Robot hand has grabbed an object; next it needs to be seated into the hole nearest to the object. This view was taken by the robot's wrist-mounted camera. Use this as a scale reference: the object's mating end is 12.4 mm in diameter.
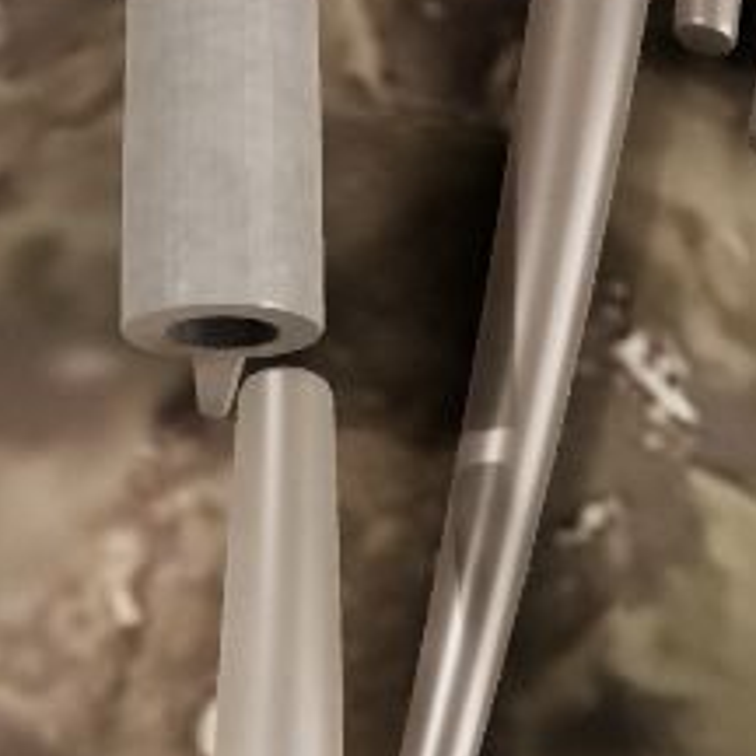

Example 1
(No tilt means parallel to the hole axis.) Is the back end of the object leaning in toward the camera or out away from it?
toward
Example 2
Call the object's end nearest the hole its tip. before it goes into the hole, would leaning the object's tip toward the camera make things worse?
no
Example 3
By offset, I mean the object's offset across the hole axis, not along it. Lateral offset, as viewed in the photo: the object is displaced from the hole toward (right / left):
Right
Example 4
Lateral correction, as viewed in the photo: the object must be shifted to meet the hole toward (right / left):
Left
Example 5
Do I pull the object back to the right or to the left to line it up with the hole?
left
